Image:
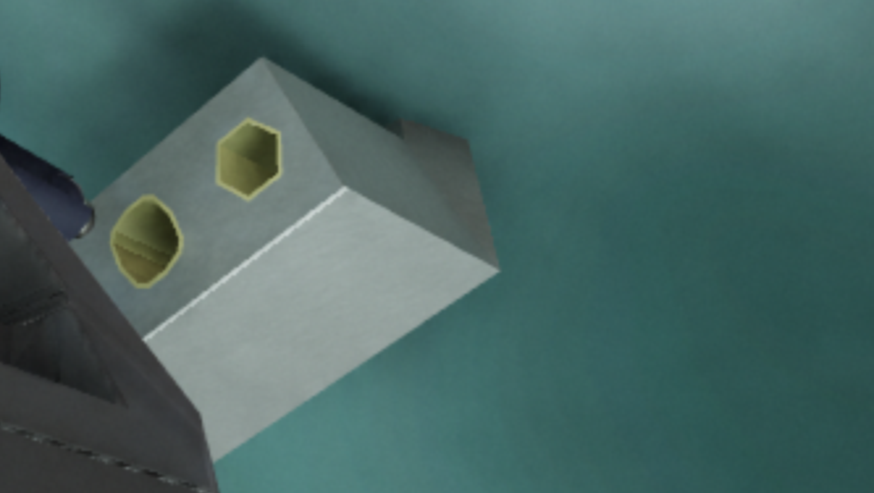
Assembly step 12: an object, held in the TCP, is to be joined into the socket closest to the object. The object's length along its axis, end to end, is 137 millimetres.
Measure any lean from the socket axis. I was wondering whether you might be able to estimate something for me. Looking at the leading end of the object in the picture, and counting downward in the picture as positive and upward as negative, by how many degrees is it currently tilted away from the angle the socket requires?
+4°

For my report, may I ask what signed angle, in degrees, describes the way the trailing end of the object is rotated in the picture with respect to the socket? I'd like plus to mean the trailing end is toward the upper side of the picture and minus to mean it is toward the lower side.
+4°

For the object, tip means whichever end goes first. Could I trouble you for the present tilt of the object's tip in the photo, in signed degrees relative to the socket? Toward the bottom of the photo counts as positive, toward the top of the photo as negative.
+4°

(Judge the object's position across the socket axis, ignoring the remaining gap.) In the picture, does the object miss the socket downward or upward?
It misses downward in the picture.

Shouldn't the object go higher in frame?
Yes

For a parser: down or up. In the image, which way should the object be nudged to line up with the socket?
up

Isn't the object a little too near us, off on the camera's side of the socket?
No
